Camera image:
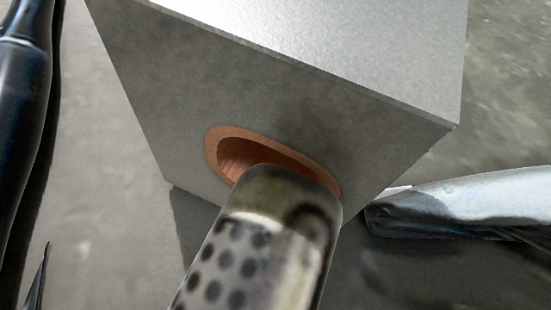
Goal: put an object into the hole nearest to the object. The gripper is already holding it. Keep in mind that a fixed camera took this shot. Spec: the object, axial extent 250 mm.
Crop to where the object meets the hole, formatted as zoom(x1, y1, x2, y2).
zoom(150, 20, 440, 310)
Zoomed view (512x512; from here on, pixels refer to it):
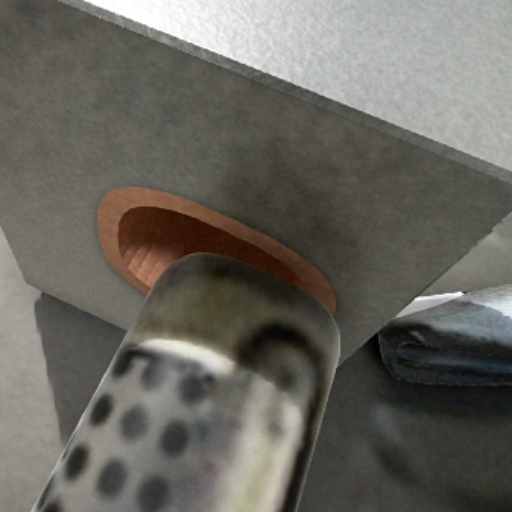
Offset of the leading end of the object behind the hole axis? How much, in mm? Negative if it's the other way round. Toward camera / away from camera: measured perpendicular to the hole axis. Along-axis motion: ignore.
-3
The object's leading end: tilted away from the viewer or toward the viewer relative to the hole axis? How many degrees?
0°
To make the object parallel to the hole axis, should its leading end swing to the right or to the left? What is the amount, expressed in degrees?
0°
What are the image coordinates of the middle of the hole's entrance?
[207, 278]
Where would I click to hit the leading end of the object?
[252, 300]
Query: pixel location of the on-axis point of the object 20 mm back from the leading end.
[209, 404]
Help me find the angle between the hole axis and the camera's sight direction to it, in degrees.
64°
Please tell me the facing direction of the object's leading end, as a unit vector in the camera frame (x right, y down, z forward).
[0.38, -0.76, 0.52]
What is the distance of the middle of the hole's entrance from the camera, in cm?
9.5 cm
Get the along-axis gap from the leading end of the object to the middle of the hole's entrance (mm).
2 mm
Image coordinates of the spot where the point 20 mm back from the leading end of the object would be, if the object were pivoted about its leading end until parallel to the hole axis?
[208, 404]
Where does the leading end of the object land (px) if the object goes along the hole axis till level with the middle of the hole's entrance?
[256, 292]
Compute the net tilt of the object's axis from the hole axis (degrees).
0°
